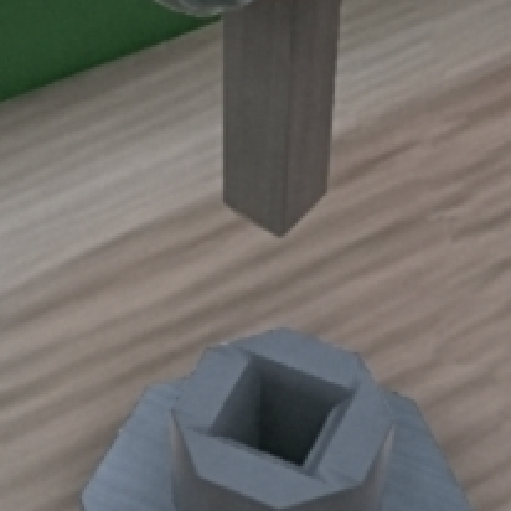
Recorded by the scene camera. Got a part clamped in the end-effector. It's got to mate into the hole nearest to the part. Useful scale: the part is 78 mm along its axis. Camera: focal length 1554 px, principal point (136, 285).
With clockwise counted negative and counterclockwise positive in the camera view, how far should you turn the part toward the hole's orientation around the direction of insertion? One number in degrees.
+12°

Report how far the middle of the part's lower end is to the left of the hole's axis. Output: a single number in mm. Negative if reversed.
+2.0

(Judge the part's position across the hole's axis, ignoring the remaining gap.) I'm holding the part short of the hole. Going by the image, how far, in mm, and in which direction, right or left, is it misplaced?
2.0 mm, left

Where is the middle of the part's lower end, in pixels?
(274, 209)

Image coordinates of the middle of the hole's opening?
(281, 413)

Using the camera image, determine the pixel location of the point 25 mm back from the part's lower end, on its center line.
(281, 13)

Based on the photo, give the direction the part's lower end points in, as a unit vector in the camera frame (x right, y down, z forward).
[0.04, 0.64, 0.76]

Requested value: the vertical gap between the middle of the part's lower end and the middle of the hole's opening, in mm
33.4 mm

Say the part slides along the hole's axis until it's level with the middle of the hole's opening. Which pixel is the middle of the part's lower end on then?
(264, 406)

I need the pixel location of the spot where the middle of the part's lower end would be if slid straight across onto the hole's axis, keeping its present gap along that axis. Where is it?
(294, 217)

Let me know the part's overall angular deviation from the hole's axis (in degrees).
1°
